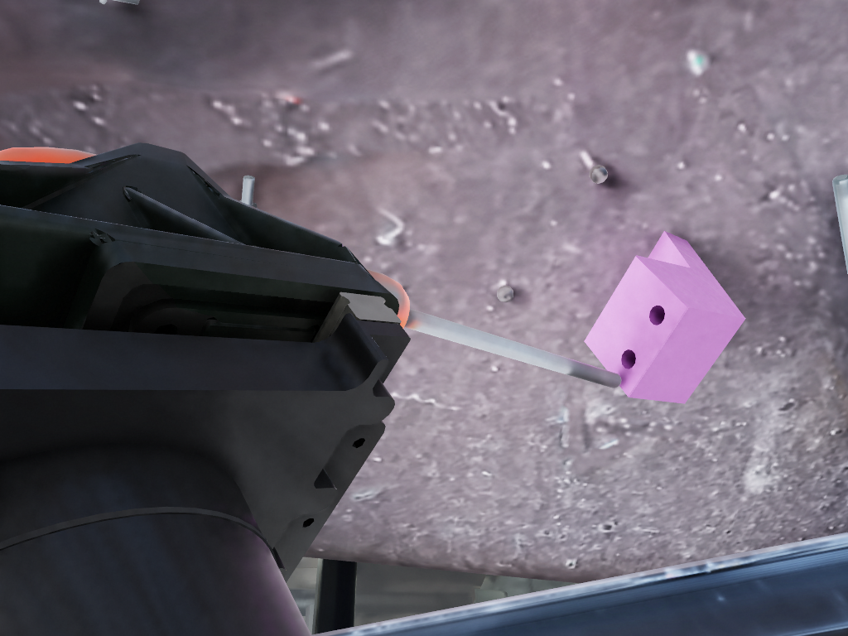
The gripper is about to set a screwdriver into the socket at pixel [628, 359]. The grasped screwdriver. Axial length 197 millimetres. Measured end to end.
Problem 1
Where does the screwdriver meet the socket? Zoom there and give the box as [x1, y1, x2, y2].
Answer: [530, 320, 660, 450]
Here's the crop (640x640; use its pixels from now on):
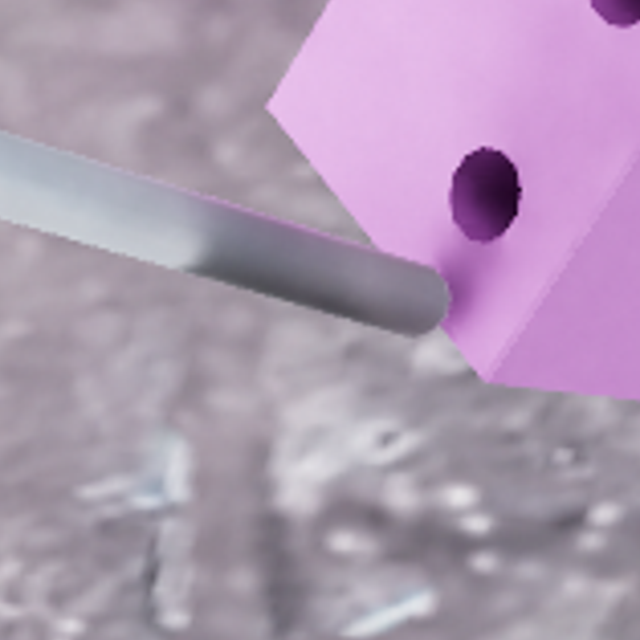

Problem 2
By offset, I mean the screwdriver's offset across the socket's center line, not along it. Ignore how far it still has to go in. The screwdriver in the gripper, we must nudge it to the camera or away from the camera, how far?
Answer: To the camera, 3.5 mm.

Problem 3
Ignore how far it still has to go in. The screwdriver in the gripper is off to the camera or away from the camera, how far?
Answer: Away from the camera, 3.5 mm.

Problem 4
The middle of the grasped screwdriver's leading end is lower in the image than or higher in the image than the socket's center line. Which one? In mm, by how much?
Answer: Lower, 8.1 mm

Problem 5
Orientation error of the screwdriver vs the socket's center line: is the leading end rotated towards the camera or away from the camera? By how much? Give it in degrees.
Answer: Away, 1°

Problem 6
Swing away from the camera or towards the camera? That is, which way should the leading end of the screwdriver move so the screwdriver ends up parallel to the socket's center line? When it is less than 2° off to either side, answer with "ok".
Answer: ok

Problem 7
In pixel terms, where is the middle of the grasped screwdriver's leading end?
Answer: [431, 305]

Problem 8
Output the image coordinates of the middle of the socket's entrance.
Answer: [484, 194]

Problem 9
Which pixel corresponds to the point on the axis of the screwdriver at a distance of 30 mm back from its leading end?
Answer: [104, 203]

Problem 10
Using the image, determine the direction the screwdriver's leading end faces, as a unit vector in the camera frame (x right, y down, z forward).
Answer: [0.83, 0.26, 0.48]

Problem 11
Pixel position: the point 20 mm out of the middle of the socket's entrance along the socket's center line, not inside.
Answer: [261, 162]

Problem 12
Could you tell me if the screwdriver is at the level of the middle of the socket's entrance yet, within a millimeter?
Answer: Yes

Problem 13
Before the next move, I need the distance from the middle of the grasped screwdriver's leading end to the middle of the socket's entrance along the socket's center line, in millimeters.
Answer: 0.2 mm

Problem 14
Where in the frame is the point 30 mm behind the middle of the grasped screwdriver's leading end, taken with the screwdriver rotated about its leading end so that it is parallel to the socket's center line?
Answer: [90, 262]

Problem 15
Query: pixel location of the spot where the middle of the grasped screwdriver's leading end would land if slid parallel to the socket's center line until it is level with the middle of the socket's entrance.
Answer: [433, 305]
